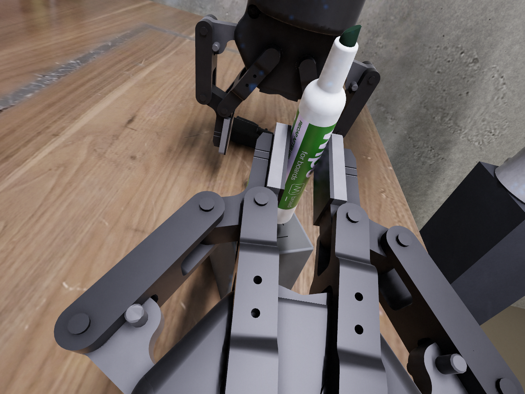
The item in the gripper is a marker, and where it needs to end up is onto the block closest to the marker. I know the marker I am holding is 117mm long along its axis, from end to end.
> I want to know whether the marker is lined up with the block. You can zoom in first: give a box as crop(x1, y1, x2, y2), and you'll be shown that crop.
crop(150, 130, 410, 390)
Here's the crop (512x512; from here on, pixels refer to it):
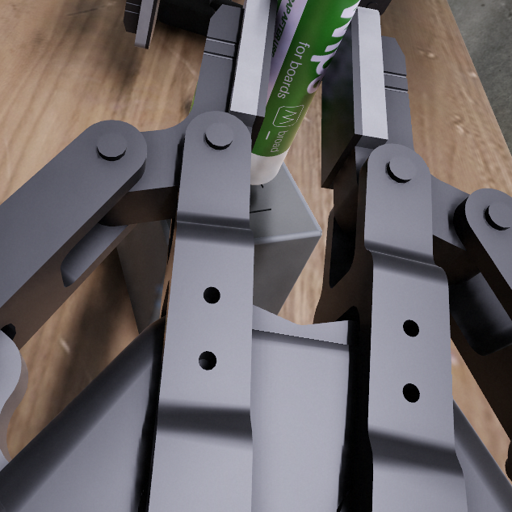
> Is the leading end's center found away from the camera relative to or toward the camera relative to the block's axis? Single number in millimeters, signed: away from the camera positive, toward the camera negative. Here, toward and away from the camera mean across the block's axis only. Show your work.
Leading end at (252, 159), block at (224, 181)
Gap along the axis ≈ 17.0 mm
Pushed straight on, it lands at (238, 195)
Its miss has a component of 8.7 px toward the camera
Scale that way ≈ 2.07 px/mm
Offset = 8.7 / 2.07 = 4.2 mm
Final answer: -4.2
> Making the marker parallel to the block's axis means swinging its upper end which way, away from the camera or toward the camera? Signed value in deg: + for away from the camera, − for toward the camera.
18
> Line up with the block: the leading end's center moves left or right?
left
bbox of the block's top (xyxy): [130, 125, 325, 255]
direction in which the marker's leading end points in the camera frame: [-0.15, 0.52, 0.84]
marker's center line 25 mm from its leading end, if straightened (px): (275, 99)
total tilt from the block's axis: 18°
